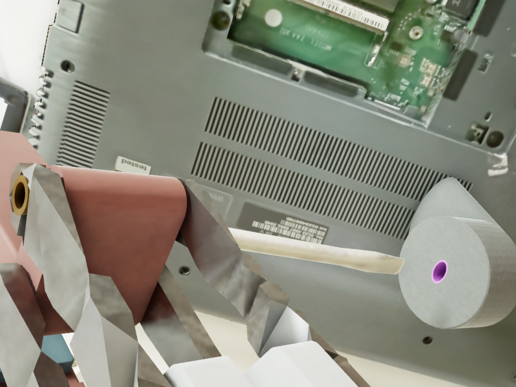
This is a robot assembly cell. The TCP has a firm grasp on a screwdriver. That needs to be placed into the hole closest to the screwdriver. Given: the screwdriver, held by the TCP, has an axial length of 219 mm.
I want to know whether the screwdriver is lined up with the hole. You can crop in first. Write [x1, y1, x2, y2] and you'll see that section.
[360, 210, 500, 350]
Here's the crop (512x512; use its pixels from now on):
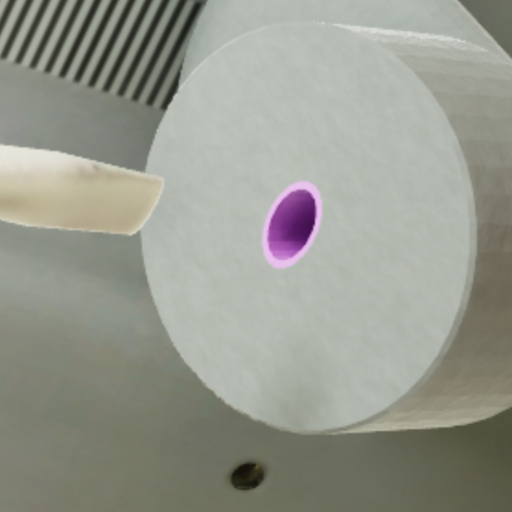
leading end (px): (147, 206)
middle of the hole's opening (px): (291, 224)
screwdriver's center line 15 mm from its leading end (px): (50, 191)
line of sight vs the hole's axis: 39°
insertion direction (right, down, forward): [0.83, 0.09, 0.54]
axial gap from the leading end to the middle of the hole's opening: 27.7 mm
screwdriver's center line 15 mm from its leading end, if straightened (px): (49, 203)
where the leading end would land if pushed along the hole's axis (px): (311, 211)
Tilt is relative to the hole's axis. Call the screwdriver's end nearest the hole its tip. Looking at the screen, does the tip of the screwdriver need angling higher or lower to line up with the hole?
Higher
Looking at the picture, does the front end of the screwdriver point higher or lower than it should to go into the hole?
lower
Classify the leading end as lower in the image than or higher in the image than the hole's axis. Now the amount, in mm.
higher, 1.6 mm
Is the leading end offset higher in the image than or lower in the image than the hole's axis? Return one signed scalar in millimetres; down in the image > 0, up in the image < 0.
-1.6
